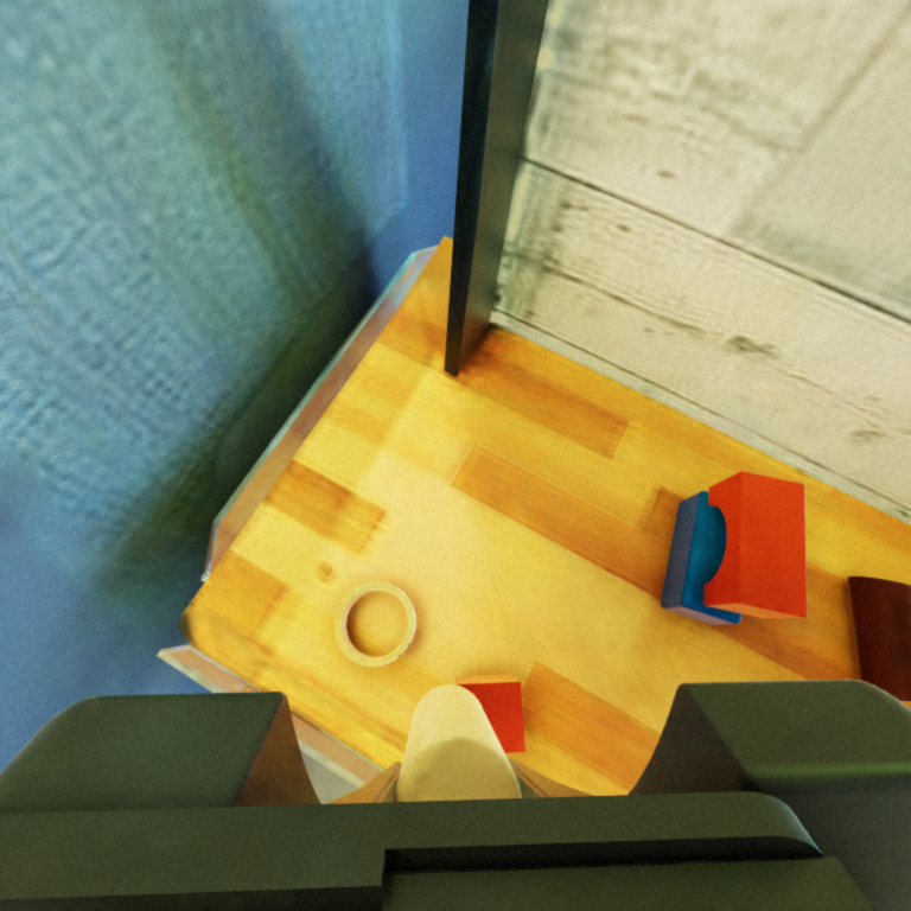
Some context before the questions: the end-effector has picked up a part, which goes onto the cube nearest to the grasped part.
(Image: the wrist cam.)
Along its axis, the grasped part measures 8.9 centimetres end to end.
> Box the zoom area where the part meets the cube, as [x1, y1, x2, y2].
[290, 570, 540, 820]
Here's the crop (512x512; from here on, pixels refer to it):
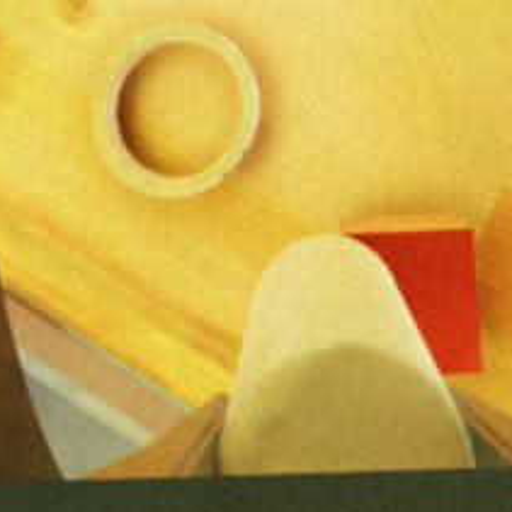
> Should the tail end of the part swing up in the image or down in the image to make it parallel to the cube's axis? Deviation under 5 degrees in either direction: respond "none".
none
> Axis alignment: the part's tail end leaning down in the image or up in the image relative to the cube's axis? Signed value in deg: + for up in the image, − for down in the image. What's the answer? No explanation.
-1
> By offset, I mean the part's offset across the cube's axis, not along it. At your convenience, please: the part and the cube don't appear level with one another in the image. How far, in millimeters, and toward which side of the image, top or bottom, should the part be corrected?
Toward the bottom, 2.0 mm
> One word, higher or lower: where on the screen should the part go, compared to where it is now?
lower
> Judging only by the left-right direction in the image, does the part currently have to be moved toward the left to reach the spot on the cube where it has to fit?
No
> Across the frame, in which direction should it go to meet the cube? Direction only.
right
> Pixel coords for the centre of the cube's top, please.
(412, 302)
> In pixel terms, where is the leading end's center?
(326, 315)
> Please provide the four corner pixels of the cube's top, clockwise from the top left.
(343, 233), (474, 228), (484, 375), (347, 381)
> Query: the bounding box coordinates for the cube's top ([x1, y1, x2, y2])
[343, 228, 484, 381]
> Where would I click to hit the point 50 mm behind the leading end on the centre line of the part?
(334, 390)
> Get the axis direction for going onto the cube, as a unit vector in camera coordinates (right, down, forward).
[-0.03, 0.32, 0.95]
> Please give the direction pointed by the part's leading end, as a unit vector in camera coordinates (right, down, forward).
[-0.04, 0.30, 0.95]
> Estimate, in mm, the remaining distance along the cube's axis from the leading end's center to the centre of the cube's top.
Hard to tell when looking along the axis: roughly 12 to 38 mm. A side view would settle it.
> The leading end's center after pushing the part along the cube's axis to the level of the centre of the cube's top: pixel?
(324, 293)
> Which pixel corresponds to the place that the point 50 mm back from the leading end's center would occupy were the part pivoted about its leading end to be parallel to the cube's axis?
(331, 382)
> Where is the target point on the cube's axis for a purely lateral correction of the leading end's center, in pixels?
(425, 326)
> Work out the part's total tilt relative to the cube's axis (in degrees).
1 degree
